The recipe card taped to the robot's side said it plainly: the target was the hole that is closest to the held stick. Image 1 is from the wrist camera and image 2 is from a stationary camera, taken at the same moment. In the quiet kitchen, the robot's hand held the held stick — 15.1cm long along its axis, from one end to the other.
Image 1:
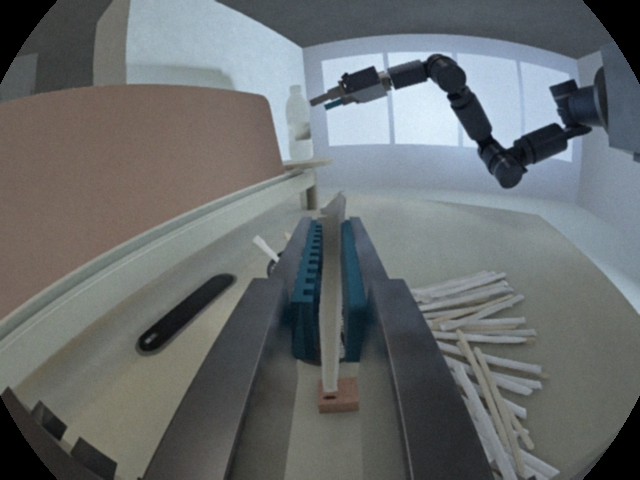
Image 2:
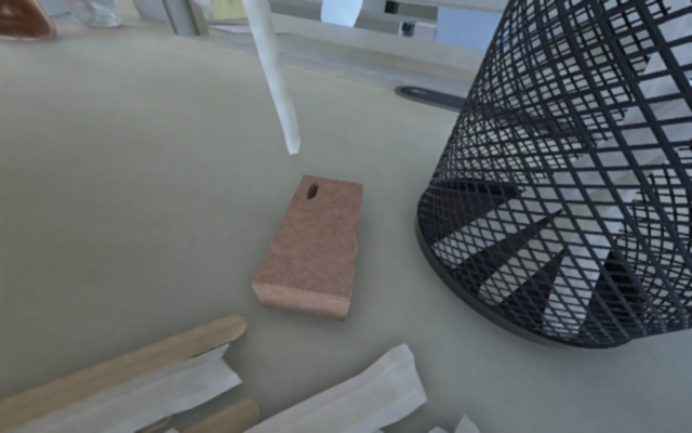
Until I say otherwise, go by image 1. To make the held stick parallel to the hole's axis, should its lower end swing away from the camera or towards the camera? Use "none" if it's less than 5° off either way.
towards
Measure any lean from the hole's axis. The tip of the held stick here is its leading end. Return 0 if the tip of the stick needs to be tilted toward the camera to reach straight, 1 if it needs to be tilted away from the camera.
0
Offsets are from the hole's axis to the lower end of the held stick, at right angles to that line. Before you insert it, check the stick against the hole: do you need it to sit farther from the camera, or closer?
Farther
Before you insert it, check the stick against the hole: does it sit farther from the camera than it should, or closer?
Closer
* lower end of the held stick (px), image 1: [330, 391]
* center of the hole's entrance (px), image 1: [329, 397]
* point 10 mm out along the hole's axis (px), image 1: [328, 391]
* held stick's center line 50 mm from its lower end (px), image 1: [330, 359]
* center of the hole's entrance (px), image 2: [312, 190]
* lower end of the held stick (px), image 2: [296, 147]
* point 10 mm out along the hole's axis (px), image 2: [312, 169]
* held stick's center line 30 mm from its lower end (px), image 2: [261, 23]
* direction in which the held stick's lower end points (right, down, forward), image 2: [0.08, 0.66, 0.75]
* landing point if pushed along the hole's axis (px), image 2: [300, 190]
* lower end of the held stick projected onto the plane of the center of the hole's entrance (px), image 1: [331, 402]
